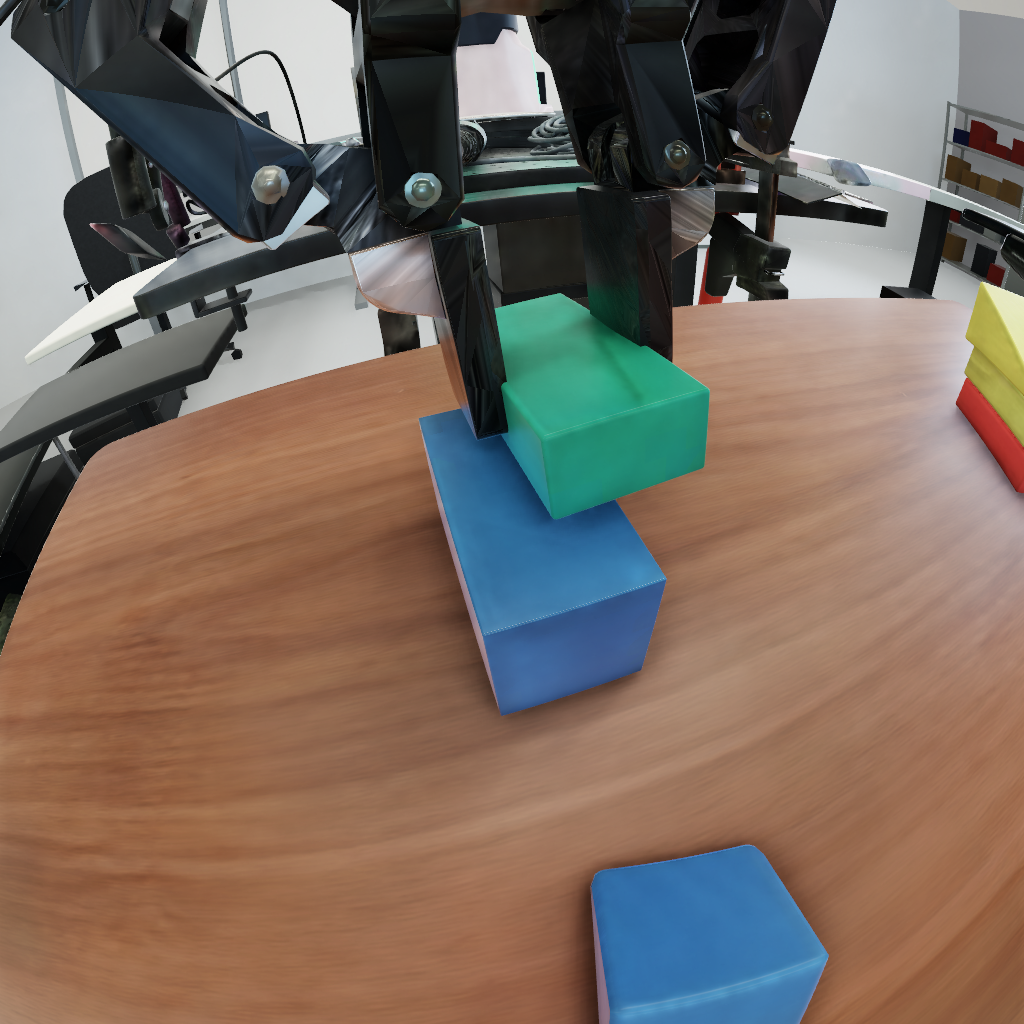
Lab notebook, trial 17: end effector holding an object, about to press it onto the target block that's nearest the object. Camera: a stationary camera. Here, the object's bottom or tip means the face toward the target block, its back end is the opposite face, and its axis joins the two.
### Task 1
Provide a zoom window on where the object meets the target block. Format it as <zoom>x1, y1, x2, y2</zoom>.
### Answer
<zoom>270, 270, 800, 800</zoom>
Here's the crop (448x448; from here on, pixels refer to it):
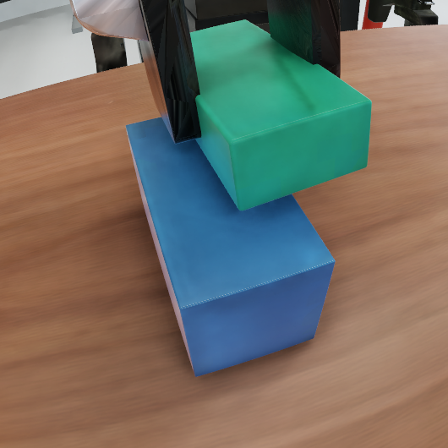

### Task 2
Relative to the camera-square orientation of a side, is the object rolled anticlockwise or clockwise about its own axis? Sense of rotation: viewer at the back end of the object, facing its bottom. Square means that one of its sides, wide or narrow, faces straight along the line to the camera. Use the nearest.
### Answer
anticlockwise
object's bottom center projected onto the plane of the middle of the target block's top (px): (247, 133)

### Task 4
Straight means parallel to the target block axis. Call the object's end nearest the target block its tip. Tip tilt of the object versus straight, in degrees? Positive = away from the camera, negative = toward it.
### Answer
-3°
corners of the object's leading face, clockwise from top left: (163, 89), (251, 65), (369, 168), (238, 214)

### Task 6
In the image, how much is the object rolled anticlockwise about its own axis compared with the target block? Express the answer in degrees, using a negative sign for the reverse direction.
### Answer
+1
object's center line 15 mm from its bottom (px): (239, 61)

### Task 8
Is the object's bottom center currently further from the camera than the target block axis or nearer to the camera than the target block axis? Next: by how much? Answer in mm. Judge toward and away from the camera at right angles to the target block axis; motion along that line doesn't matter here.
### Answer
further, 16.5 mm

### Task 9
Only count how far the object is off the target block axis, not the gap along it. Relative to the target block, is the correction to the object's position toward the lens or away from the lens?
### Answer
Toward the lens

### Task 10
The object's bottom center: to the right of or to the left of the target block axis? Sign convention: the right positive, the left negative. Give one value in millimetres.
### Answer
+8.9

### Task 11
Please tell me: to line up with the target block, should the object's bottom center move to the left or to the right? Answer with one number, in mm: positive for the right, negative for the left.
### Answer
-8.9
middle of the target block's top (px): (210, 178)
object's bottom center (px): (247, 119)
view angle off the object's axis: 60 deg

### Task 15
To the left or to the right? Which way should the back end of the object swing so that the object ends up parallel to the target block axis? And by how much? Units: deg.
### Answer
right, 5 deg

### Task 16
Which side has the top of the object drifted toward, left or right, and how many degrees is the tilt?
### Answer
Left, 5°
